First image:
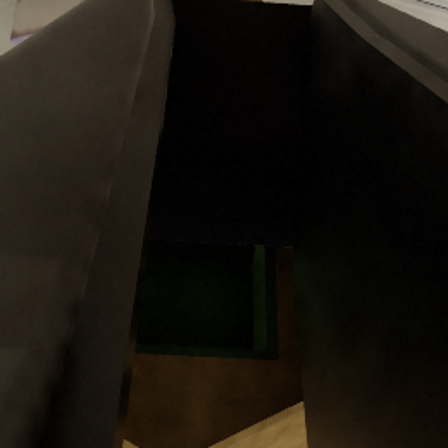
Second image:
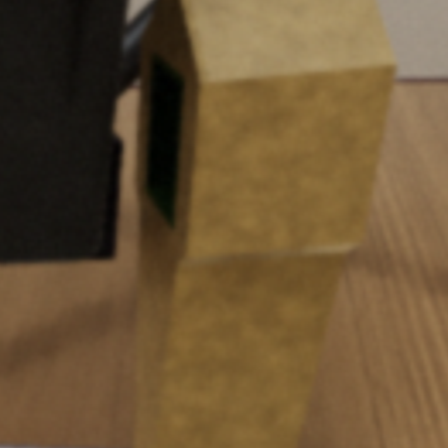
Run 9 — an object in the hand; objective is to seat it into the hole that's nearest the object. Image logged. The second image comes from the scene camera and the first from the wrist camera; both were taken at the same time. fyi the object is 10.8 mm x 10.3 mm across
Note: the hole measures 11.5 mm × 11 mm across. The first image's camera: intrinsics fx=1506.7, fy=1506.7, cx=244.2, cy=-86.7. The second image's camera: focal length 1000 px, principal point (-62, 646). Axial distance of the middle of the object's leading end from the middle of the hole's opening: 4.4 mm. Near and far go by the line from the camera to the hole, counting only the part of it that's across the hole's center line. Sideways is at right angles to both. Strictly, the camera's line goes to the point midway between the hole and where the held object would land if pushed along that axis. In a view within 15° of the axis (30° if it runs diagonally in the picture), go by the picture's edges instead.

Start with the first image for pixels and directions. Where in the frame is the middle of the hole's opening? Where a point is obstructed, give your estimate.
(175, 269)
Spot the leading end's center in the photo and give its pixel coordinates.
(217, 175)
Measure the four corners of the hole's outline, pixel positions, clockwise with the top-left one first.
(91, 194), (263, 204), (266, 350), (79, 340)
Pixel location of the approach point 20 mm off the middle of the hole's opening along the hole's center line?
(203, 59)
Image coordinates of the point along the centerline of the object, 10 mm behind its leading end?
(234, 76)
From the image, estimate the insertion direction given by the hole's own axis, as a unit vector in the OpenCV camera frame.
[-0.11, 0.74, 0.67]
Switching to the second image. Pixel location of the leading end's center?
(109, 186)
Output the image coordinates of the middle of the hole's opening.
(162, 139)
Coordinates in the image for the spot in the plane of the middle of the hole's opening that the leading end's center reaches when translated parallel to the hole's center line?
(154, 182)
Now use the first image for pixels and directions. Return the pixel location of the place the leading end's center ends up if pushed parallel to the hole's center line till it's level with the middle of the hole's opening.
(211, 216)
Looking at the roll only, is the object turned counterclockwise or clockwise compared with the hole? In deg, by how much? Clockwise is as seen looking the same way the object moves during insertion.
0°
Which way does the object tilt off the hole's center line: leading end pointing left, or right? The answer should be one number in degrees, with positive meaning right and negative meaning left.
0
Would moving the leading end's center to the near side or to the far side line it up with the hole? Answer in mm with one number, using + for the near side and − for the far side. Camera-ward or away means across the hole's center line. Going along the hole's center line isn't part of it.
4.5
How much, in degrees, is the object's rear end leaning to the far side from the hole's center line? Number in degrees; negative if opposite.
-2
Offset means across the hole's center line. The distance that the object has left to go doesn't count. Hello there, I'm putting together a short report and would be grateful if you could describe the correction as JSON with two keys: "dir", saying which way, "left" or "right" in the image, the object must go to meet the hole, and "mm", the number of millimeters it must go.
{"dir": "left", "mm": 1.8}
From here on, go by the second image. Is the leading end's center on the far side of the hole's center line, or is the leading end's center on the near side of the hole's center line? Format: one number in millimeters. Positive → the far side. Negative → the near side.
3.3
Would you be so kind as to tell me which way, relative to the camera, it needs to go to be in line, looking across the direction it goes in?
Toward the camera
